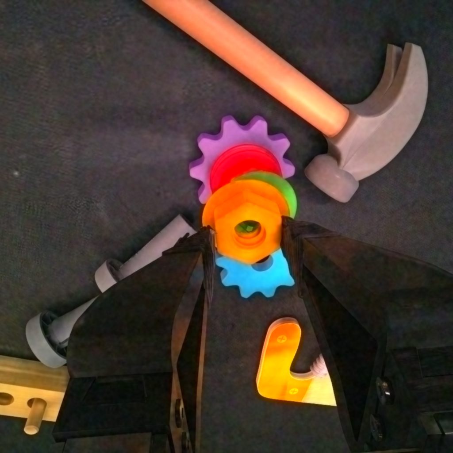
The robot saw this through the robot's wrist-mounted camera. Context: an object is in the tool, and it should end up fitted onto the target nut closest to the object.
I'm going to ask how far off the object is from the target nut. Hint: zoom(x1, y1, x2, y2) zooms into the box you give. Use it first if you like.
zoom(140, 100, 330, 290)
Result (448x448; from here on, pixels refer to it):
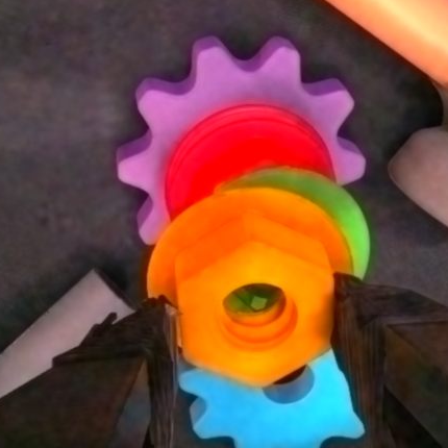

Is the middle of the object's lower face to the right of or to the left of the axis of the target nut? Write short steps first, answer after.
Leading end at (250, 279), target nut at (276, 260)
Gap along the axis ≈ 10.9 mm
Pushed straight on, it lands at (240, 249)
Its miss has a component of 30.7 px left
Scale that way ≈ 5.61 px/mm
Offset = 30.7 / 5.61 = 5.5 mm
Answer: Left

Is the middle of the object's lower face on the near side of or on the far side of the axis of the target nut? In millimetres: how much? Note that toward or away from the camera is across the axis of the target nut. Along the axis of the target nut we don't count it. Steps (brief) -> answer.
Leading end at (250, 279), target nut at (276, 260)
Gap along the axis ≈ 10.9 mm
Pushed straight on, it lands at (240, 249)
Its miss has a component of 22.6 px to the near side
Scale that way ≈ 4.9 px/mm
Offset = 22.6 / 4.9 = 4.6 mm
Answer: Near side, 4.6 mm

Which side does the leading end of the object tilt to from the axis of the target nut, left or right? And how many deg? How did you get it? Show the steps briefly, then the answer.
Leading end at (250, 279)
10 mm back along its center line: (255, 310)
If it were straight, that would be at (260, 309)
The difference has a component of 4.8 px left
At about 6.33 px/mm, that's 4.8 / 6.33 = 0.8 mm
Its back end leans asin(0.8 / 10) = 5° that way, so its leading end points right
Answer: Right, 5 deg
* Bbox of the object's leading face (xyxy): [147, 184, 352, 363]
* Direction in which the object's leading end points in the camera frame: [-0.04, -0.52, 0.86]
